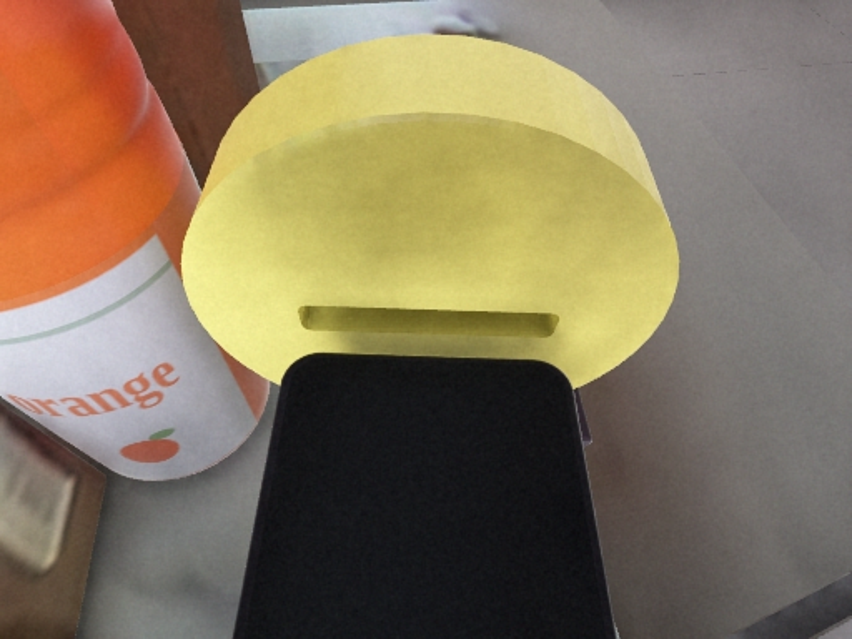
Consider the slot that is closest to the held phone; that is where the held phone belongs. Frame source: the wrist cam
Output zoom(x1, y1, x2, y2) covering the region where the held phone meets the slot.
zoom(170, 150, 650, 630)
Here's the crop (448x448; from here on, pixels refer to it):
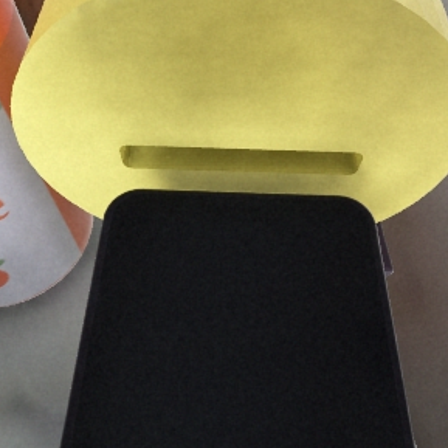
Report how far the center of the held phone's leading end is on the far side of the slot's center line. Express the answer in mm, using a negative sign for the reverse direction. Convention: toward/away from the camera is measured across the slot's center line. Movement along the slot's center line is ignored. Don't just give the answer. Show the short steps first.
Leading end at [240, 197], slot at [241, 160]
Gap along the axis ≈ 19.2 mm
Pushed straight in, it lands at [241, 145]
Its miss has a component of 15.3 px nearer to the camera
Scale that way ≈ 1.76 px/mm
Offset = 15.3 / 1.76 = 8.7 mm
Answer: -8.7
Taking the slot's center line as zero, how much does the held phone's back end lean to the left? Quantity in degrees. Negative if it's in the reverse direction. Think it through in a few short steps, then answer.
Leading end at [240, 197]
50 mm back along its center line: [239, 379]
If it were straight, that would be at [239, 379]
The difference has a component of 0.2 px to the right
At about 4.2 px/mm, that's 0.2 / 4.2 = 0.0 mm
Its back end leans asin(0.0 / 50) = 0° that way
Answer: 0
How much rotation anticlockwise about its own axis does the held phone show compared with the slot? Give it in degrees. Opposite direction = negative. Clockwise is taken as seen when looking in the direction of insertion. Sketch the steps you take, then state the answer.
Across its leading end, its midline runs from [126, 193] to [353, 201]
Matched to the slot, that would run from [126, 193] to [353, 200]
So it's rolled about 1° clockwise
Answer: -1
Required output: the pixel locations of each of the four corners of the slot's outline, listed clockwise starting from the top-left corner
[117, 144], [365, 152], [355, 175], [124, 168]
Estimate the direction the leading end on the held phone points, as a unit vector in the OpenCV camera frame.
[0.01, -0.82, 0.57]
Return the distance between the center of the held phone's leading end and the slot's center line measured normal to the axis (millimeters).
8.7 mm
